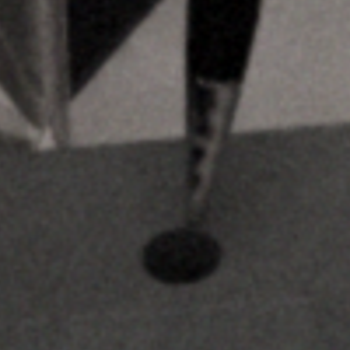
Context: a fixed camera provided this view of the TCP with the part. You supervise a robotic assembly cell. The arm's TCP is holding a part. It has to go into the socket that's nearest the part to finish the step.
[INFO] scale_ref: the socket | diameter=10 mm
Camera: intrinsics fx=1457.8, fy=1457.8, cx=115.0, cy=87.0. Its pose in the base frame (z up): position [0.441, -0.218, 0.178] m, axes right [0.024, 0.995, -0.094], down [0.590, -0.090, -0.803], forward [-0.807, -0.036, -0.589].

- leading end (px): (195, 224)
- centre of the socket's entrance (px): (181, 255)
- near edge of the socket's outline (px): (184, 284)
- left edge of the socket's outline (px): (141, 259)
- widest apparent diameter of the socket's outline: 81 px
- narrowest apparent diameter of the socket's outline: 55 px
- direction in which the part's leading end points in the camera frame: [-0.10, 0.93, 0.35]
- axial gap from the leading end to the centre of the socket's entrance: 2.6 mm
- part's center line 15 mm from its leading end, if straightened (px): (187, 129)
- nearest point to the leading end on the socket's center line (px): (180, 240)
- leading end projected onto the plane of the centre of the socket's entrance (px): (196, 240)
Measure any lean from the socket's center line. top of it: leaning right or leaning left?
right
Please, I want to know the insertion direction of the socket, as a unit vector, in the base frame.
[0.00, 0.00, -1.00]
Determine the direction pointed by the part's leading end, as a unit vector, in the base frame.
[0.27, -0.19, -0.94]
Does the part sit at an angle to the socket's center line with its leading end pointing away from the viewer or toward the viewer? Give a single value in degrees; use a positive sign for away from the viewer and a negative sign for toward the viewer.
-15.8
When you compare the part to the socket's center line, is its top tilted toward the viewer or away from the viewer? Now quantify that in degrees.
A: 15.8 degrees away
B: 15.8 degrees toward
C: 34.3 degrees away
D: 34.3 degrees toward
A
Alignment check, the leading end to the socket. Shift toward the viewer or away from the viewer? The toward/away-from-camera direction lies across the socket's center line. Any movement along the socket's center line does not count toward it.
toward
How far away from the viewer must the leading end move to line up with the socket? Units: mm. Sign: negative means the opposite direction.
-2.5
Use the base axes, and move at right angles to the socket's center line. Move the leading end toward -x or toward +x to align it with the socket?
+x
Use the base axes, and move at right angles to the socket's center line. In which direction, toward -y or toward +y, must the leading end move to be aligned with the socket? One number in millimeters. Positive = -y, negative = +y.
2.0
